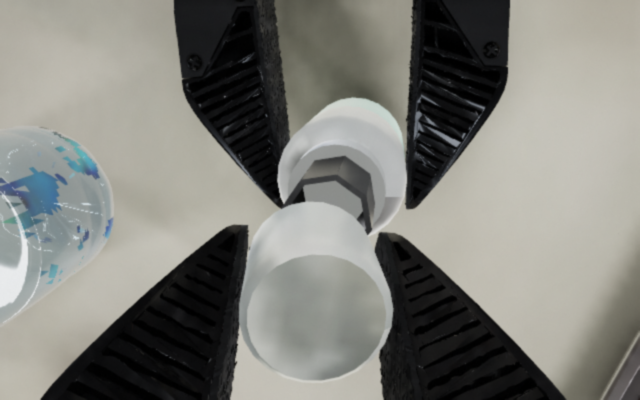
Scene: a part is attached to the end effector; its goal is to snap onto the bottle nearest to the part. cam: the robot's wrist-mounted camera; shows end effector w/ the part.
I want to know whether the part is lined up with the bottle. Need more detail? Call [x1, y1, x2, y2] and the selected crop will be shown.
[170, 130, 400, 360]
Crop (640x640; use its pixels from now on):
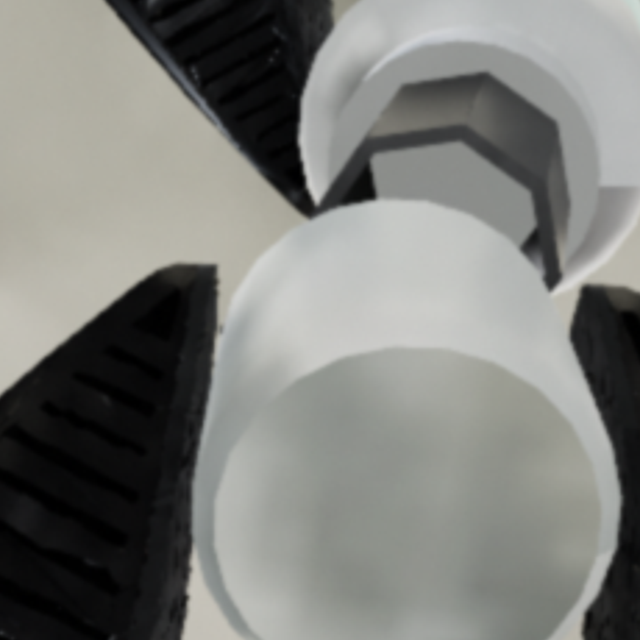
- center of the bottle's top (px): x=434, y=246
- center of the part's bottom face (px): x=392, y=365
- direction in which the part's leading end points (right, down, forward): [-0.05, -0.28, 0.96]
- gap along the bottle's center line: 12.5 mm
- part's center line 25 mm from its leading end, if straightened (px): x=338, y=507
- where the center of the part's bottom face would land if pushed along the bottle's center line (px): x=412, y=313
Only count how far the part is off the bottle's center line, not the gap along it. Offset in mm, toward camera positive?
-6.3 mm
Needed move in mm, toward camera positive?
6.3 mm
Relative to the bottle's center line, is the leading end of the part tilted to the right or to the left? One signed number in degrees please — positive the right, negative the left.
-10
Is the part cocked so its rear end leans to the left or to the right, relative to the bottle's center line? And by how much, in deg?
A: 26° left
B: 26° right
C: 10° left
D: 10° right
D
